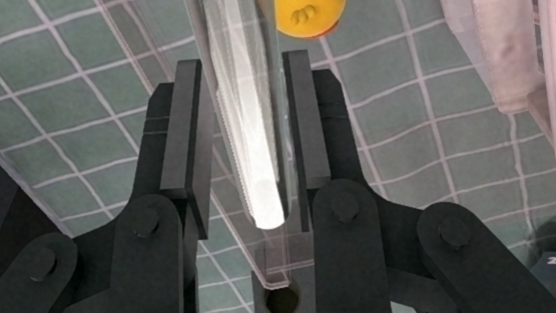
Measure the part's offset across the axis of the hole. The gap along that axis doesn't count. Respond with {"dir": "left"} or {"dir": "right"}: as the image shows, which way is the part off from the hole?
{"dir": "right"}
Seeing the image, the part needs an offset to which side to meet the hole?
The left
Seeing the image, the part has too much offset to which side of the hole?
The right
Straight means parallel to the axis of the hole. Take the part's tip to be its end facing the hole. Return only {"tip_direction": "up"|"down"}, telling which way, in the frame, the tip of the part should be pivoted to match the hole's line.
{"tip_direction": "down"}
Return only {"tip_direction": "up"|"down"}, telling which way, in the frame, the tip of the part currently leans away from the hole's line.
{"tip_direction": "up"}
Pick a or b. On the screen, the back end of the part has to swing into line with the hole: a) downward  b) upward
b
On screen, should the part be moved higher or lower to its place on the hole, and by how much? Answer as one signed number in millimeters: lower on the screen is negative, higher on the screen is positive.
+11.5 mm
